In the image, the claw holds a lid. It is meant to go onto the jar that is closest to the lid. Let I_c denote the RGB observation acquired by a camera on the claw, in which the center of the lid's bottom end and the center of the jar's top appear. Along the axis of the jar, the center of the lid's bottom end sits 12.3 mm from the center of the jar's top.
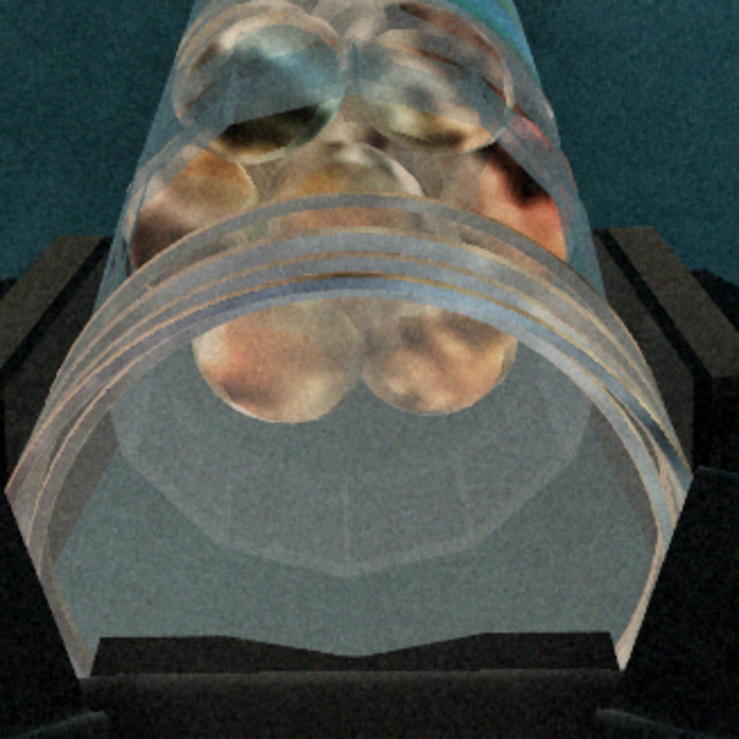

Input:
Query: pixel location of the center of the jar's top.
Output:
[352, 334]
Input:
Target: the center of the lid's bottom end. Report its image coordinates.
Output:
[354, 500]
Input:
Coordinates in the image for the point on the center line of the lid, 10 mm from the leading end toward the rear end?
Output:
[357, 571]
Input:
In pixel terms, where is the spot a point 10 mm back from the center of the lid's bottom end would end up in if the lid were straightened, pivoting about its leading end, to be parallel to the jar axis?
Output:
[358, 575]
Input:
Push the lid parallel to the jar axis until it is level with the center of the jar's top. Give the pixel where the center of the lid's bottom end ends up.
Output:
[351, 424]
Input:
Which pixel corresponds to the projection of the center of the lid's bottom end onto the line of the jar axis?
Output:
[356, 402]
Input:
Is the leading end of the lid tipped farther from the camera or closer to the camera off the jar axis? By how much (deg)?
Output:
1.8° farther
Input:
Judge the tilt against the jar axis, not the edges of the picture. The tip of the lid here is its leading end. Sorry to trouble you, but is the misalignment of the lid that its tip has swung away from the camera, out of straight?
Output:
Yes
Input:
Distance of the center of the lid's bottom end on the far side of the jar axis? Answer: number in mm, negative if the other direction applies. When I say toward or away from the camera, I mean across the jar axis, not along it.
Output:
8.9
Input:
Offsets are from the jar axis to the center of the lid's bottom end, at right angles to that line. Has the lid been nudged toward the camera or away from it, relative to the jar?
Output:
Away from it
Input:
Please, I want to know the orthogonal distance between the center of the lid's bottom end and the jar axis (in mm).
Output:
8.9
